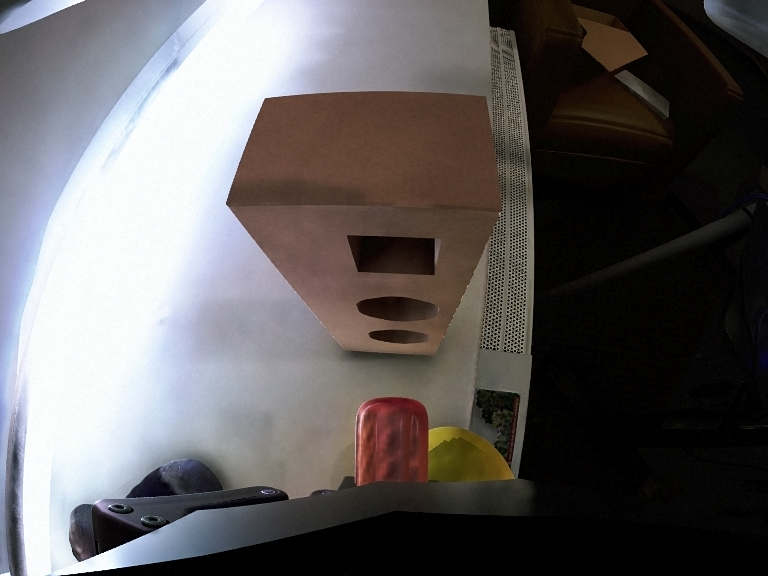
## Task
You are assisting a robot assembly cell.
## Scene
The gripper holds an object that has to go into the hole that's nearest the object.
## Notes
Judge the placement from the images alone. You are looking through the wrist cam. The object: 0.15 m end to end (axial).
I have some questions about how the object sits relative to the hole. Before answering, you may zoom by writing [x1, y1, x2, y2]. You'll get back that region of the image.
[290, 220, 540, 470]
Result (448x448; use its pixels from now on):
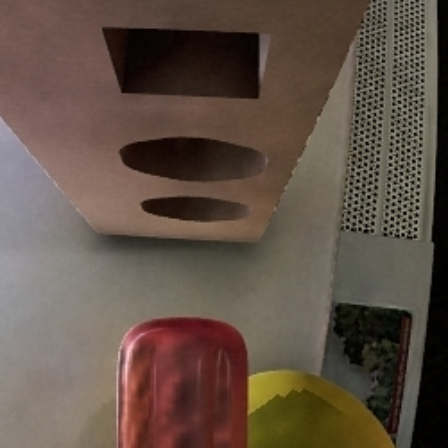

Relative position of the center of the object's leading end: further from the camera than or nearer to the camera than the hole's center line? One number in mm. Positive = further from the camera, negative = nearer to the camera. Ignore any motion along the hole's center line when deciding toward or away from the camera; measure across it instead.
6.1

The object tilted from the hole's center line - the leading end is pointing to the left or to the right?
left

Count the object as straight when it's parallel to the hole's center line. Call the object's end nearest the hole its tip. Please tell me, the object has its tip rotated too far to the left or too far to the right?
Too far to the left.
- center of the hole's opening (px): [193, 161]
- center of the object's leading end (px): [183, 317]
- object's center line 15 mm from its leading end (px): [183, 384]
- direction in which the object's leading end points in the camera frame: [0.01, -0.94, 0.35]

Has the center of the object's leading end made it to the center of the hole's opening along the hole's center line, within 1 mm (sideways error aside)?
no
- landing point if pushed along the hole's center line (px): [193, 169]
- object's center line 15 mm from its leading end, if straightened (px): [179, 384]
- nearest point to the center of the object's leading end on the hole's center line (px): [183, 316]
